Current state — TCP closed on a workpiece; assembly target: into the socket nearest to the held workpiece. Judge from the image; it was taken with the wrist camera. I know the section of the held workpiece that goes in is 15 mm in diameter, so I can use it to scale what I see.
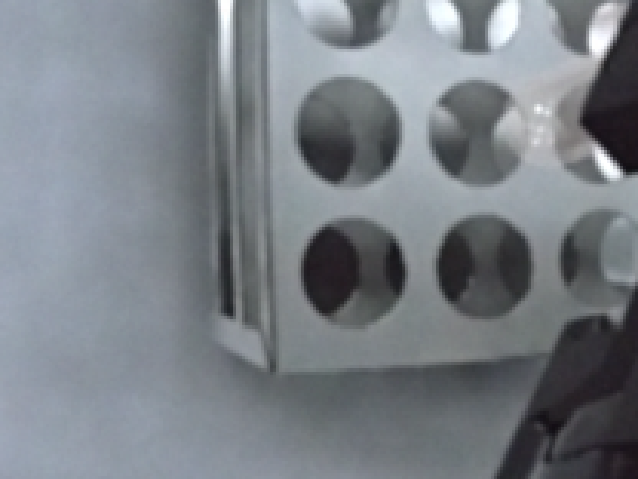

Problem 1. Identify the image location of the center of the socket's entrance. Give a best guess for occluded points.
(478, 134)
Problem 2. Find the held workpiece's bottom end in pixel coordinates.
(516, 133)
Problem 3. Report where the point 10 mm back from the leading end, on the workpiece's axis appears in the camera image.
(561, 116)
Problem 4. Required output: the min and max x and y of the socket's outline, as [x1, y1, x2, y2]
[429, 81, 526, 186]
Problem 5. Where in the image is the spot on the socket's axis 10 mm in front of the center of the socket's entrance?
(500, 129)
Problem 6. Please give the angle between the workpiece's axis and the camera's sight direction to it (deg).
52
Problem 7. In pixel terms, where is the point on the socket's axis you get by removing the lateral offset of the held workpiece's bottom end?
(498, 129)
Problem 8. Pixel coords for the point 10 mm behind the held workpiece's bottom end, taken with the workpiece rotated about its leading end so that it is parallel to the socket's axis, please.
(540, 128)
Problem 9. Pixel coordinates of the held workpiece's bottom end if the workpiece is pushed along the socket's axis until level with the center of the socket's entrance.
(495, 138)
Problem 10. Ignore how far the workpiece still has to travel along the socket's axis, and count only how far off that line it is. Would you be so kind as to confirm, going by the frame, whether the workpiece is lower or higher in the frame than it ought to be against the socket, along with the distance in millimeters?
Lower, 1 mm
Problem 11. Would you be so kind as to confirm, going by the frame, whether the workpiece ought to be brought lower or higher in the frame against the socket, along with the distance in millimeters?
Higher, 1 mm
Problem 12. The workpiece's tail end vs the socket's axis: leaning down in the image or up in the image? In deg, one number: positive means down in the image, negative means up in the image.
-7
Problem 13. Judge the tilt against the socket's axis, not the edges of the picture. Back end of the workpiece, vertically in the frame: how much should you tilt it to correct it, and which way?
7°, down
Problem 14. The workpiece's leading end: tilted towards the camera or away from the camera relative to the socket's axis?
towards
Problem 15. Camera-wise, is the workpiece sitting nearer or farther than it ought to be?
farther
